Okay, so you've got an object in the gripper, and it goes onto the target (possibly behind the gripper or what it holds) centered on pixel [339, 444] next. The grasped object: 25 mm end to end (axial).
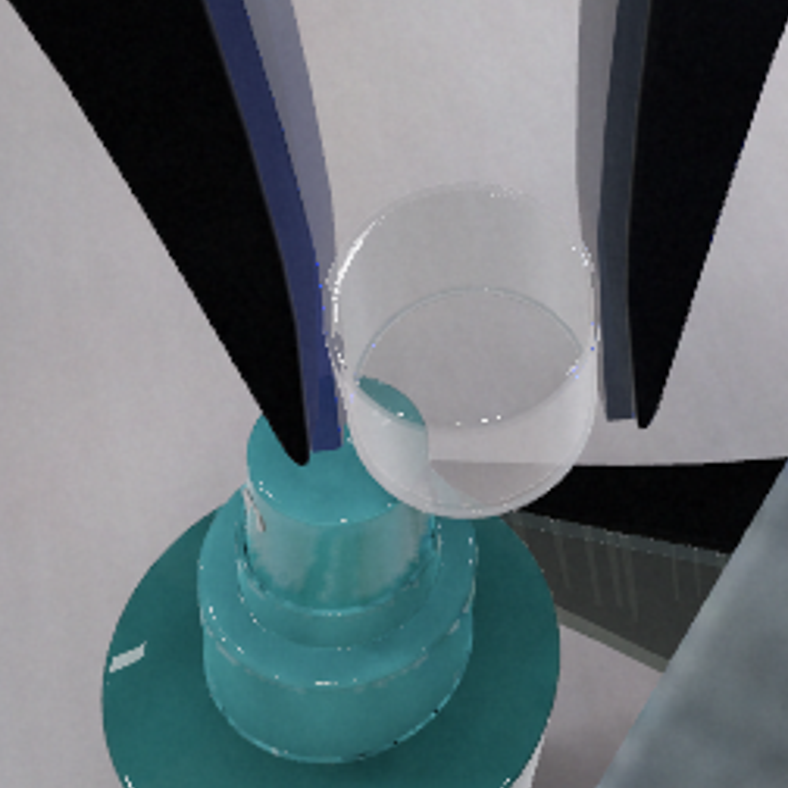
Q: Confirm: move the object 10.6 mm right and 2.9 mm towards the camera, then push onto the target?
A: Not yet. That move goes the wrong way. Swing the object's top 5° right and 15° away from the camera, pivoting on its lower end. Move the object 10.6 mm left and 2.9 mm towards the camera. Then push it straight on.
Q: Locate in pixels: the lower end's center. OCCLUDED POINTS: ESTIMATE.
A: (474, 399)
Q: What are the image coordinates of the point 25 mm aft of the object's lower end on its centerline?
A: (464, 301)
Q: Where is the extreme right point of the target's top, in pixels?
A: (430, 446)
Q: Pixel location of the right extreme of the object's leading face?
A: (596, 400)
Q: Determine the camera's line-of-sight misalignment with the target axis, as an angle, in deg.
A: 29°
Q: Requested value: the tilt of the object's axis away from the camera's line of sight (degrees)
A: 16°
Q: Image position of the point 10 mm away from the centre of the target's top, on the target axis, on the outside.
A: (340, 382)
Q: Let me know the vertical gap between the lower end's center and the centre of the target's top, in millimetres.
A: 3.1 mm
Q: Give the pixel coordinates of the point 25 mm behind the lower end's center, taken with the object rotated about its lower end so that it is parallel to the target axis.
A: (498, 225)
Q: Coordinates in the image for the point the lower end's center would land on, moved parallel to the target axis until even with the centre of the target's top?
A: (471, 417)
